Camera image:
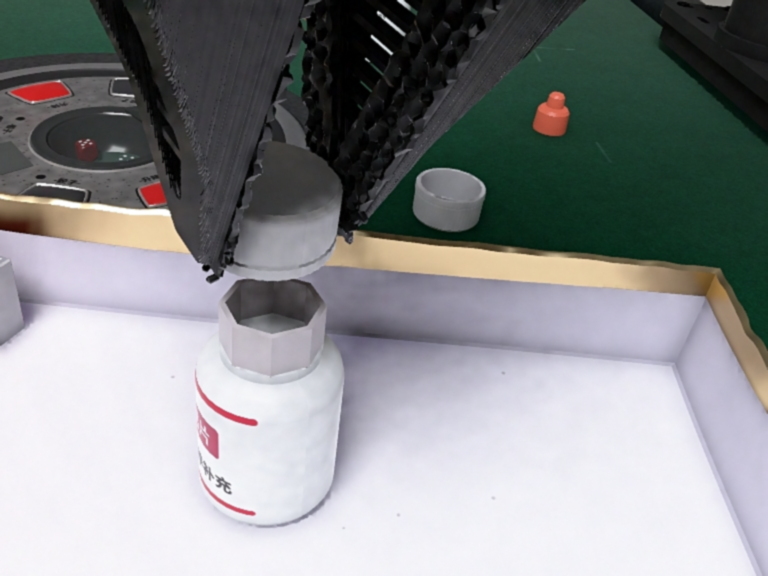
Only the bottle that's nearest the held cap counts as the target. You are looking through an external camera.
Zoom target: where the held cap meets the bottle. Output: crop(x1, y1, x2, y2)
crop(100, 80, 400, 380)
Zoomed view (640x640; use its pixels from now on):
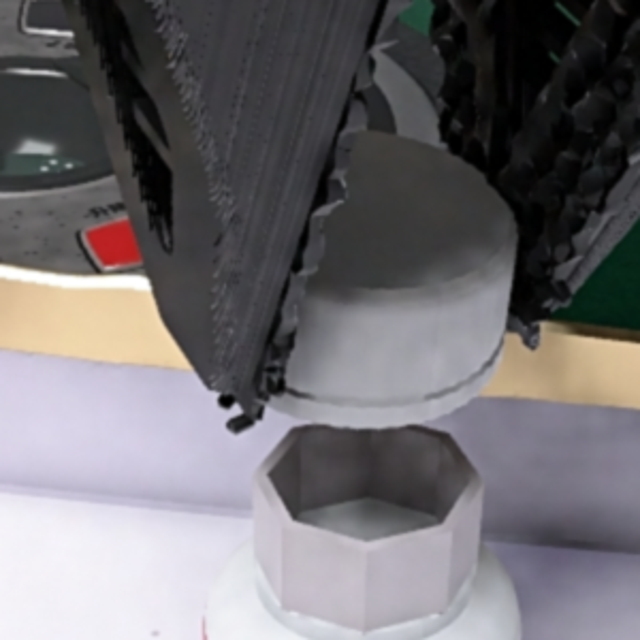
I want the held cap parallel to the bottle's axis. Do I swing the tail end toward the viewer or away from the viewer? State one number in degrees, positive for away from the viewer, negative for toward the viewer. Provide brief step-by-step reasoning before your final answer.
Bottom at (353, 334)
10 mm back along its center line: (361, 250)
If it were straight, that would be at (355, 246)
The difference has a component of 4.1 px toward the viewer
At about 5.15 px/mm, that's 4.1 / 5.15 = 0.8 mm
Its tail end leans asin(0.8 / 10) = 5° that way, so its bottom points away from the viewer
=> 5
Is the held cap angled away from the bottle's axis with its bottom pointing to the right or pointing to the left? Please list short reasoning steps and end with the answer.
Bottom at (353, 334)
10 mm back along its center line: (361, 250)
If it were straight, that would be at (355, 246)
The difference has a component of 5.9 px to the right
At about 10.55 px/mm, that's 5.9 / 10.55 = 0.6 mm
Its tail end leans asin(0.6 / 10) = 3° that way, so its bottom points to the left
=> Left
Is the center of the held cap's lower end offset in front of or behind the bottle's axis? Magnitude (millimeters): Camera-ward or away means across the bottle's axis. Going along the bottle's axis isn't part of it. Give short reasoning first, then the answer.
Bottom at (353, 334), bottle at (369, 477)
Gap along the axis ≈ 18.9 mm
Pushed straight on, it lands at (349, 484)
Its miss has a component of 7.4 px toward the viewer
Scale that way ≈ 5.7 px/mm
Offset = 7.4 / 5.7 = 1.3 mm
=> 1.3 mm in front
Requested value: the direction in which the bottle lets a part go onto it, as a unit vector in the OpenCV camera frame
[-0.11, 0.81, 0.58]
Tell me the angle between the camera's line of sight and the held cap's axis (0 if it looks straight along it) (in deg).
53
